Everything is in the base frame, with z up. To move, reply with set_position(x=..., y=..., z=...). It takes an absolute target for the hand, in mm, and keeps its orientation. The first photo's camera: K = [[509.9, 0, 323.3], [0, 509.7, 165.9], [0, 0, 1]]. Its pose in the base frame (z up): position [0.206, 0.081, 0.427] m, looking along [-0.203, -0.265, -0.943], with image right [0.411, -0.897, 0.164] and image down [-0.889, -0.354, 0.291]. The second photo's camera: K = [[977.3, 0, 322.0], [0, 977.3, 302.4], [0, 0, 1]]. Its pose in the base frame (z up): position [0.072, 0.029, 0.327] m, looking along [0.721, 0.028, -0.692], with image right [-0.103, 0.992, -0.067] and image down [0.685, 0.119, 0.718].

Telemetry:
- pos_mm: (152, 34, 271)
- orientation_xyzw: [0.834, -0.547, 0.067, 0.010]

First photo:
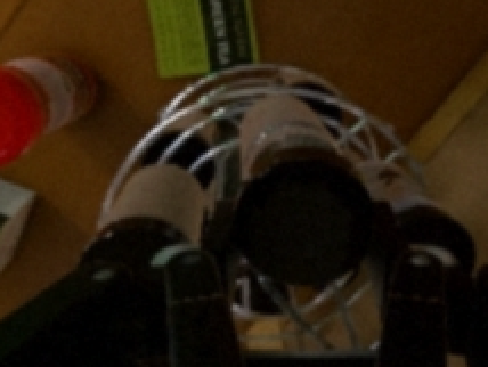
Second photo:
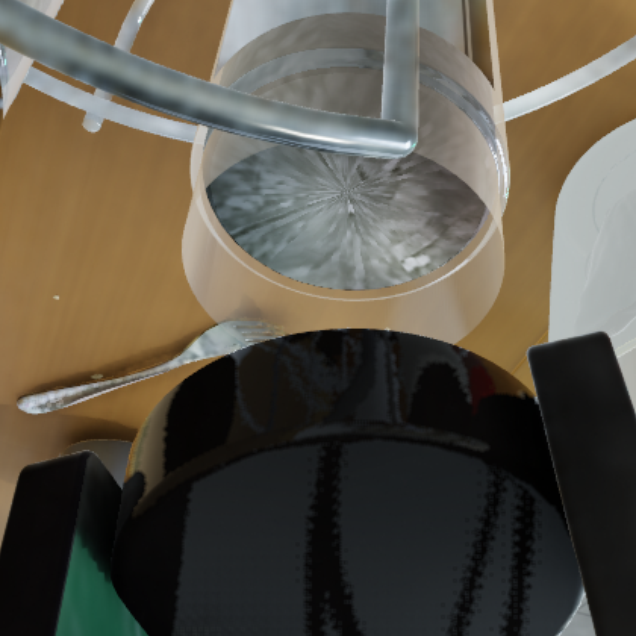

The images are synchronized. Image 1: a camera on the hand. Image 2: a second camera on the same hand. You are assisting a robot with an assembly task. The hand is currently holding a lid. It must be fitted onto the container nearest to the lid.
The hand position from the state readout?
(152, 34, 271)
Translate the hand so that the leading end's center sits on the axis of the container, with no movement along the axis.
set_position(x=151, y=32, z=271)
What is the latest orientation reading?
[0.834, -0.547, 0.067, 0.010]
